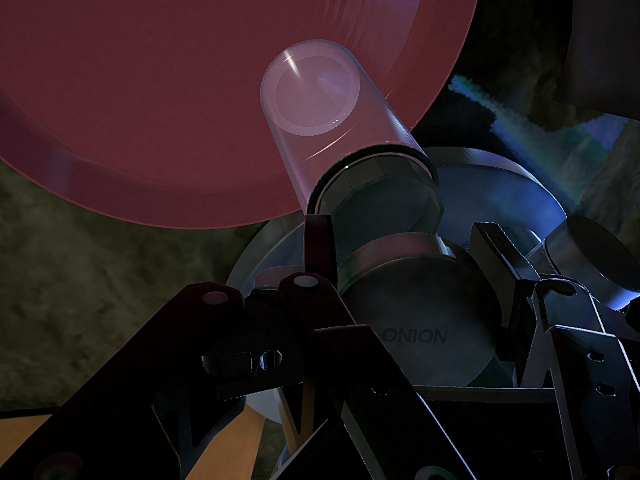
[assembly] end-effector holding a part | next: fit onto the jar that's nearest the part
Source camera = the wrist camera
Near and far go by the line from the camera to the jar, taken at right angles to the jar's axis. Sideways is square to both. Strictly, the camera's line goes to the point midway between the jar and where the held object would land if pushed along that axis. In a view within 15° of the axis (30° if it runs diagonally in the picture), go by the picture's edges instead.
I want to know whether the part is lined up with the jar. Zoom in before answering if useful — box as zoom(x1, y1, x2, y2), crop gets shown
zoom(220, 130, 570, 480)
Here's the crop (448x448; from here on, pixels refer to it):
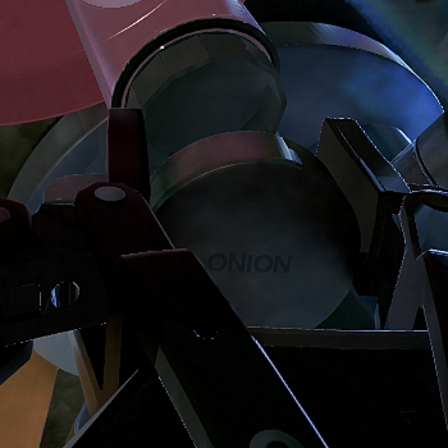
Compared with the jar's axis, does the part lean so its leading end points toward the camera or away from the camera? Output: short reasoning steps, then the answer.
If it were straight, the part would be seen about 53° from end-on
It's seen about 32° from end-on
Its rear end leans 53 - 32 = 21° toward the camera, so its leading end points away from the camera
Final answer: Away
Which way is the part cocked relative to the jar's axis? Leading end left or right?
Right
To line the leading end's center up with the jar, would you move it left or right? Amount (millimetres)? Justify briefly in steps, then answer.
Leading end at [237, 227], jar at [211, 121]
Gap along the axis ≈ 31.0 mm
Pushed straight on, it lands at [188, 131]
Its miss has a component of 25.6 px left
Scale that way ≈ 4.3 px/mm
Offset = 25.6 / 4.3 = 6.0 mm
Final answer: Right, 6.0 mm
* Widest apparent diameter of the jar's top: 160 px
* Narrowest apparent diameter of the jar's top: 111 px
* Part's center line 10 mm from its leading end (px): [246, 254]
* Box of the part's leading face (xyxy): [131, 130, 342, 315]
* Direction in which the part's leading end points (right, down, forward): [-0.04, -0.41, 0.91]
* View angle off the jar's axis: 45°
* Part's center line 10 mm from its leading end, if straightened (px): [255, 265]
